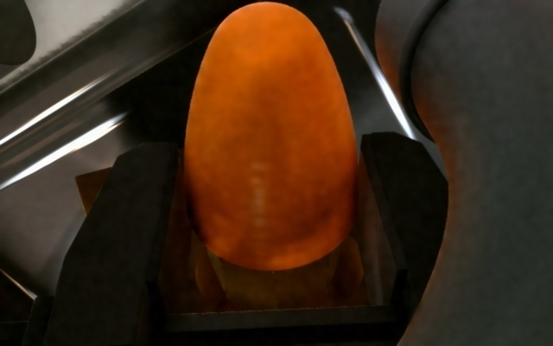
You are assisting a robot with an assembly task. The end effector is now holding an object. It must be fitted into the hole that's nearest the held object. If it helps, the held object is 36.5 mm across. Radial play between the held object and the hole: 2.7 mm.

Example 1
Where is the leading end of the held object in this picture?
x=275, y=256

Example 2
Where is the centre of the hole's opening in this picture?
x=279, y=262

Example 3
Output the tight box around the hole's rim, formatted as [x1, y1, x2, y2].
[195, 212, 364, 326]

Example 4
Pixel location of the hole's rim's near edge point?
x=284, y=325

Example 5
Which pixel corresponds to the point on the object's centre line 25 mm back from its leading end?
x=272, y=188

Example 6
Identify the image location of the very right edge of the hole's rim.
x=362, y=256

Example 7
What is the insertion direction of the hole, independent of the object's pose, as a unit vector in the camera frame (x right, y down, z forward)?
[0.06, 0.84, 0.54]

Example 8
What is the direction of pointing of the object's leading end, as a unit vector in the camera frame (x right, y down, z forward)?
[0.02, 0.67, 0.74]

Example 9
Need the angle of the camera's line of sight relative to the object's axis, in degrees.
34

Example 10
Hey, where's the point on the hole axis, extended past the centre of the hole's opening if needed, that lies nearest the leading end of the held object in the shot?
x=278, y=248

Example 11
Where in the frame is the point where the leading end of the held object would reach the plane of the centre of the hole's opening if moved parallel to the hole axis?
x=276, y=270

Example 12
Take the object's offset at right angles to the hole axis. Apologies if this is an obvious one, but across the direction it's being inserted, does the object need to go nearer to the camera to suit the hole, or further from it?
further

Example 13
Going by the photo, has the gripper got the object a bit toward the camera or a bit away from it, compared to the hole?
A bit toward the camera, 3 mm.

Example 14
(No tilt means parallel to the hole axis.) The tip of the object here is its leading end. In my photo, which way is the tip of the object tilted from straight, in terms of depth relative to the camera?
Away from the camera

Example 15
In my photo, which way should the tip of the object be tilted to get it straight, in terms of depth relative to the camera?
Toward the camera
